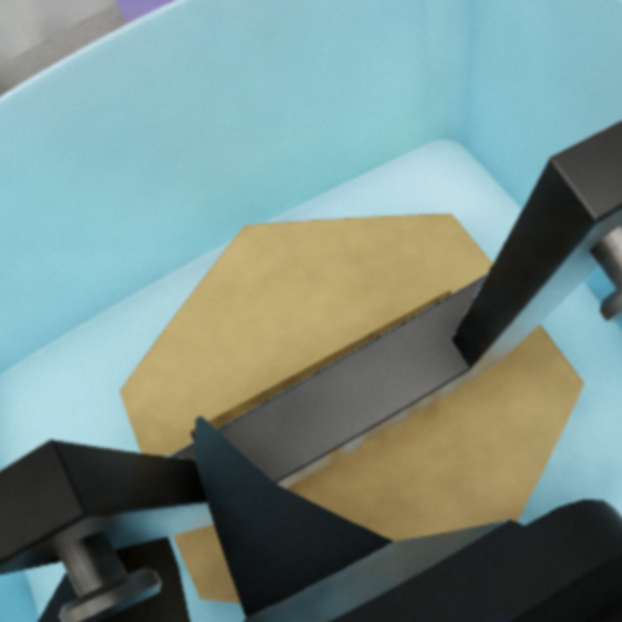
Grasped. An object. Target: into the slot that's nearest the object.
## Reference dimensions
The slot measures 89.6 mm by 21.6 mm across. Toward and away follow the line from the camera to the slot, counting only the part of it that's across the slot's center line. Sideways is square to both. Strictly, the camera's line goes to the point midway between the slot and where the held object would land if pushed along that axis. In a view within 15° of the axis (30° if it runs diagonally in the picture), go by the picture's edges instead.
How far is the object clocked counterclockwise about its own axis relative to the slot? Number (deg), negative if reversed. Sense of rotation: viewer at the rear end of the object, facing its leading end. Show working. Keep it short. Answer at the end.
Across its leading end, its midline runs from x=211, y=494 to x=482, y=338
Matched to the slot, that would run from x=210, y=492 to x=484, y=340
So it's rolled about 1° counterclockwise
=> 1

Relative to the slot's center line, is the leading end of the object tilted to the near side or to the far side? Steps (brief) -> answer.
If it were straight, the object would be seen about 20° from end-on
It's seen about 6° from end-on
Its rear end leans 20 - 6 = 14° to the near side, so its leading end points to the far side
=> Far side

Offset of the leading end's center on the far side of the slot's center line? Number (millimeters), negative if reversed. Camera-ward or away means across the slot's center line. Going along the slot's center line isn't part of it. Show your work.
Leading end at x=348, y=417, slot at x=338, y=389
Gap along the axis ≈ 10.7 mm
Pushed straight in, it lands at x=353, y=429
Its miss has a component of 43.4 px to the near side
Scale that way ≈ 3.3 px/mm
Offset = 43.4 / 3.3 = 13.2 mm
=> -13.2

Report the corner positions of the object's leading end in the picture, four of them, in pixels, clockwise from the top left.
x=197, y=468, x=467, y=313, x=498, y=363, x=225, y=521

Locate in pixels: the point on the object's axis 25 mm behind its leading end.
x=344, y=405

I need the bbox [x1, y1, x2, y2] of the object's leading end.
[197, 313, 498, 521]

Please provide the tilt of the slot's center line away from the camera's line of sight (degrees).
23

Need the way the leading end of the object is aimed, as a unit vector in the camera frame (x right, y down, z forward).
[0.06, 0.23, 0.97]

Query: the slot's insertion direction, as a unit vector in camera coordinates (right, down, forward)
[0.15, 0.43, 0.89]
